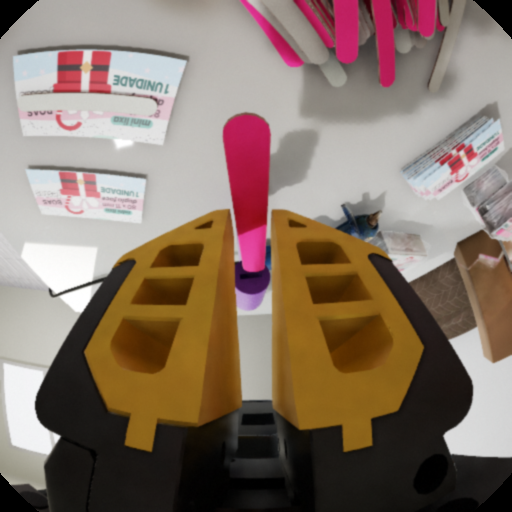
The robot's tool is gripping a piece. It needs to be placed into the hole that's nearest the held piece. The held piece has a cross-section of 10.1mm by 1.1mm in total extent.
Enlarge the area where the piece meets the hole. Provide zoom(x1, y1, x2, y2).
zoom(200, 200, 300, 300)
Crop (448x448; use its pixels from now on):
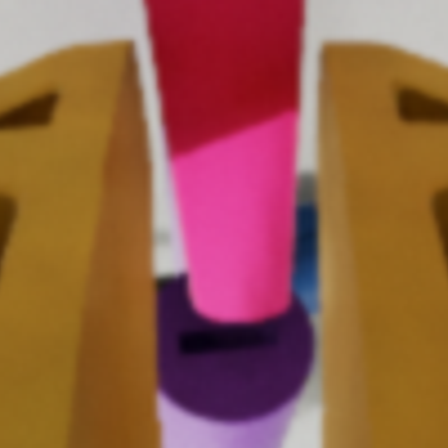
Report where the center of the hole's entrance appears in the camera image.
[228, 339]
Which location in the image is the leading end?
[242, 317]
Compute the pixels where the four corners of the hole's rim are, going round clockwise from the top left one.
[177, 333], [275, 323], [279, 345], [180, 355]
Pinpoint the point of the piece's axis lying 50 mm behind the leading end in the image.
[226, 33]
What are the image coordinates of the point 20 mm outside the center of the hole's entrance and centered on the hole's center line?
[240, 266]
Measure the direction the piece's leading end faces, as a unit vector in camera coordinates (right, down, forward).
[0.01, 0.43, 0.90]
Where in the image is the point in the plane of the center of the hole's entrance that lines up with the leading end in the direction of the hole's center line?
[235, 352]
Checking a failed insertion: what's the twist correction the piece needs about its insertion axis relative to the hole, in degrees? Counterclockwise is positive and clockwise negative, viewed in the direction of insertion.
6.1°
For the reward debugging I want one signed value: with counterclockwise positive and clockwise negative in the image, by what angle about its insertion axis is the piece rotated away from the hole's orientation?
-6.1°
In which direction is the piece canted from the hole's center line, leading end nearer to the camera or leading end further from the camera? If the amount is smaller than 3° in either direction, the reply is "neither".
neither
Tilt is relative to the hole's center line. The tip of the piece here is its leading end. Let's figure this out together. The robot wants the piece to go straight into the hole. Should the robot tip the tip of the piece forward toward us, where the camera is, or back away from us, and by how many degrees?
Forward toward us, 1.9 degrees.
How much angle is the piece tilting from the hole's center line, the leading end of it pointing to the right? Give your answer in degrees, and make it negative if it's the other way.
5.1
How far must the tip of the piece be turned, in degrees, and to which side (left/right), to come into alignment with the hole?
5.1 degrees, left
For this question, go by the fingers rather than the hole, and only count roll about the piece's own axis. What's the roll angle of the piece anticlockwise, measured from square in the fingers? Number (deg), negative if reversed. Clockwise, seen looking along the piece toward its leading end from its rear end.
0.6
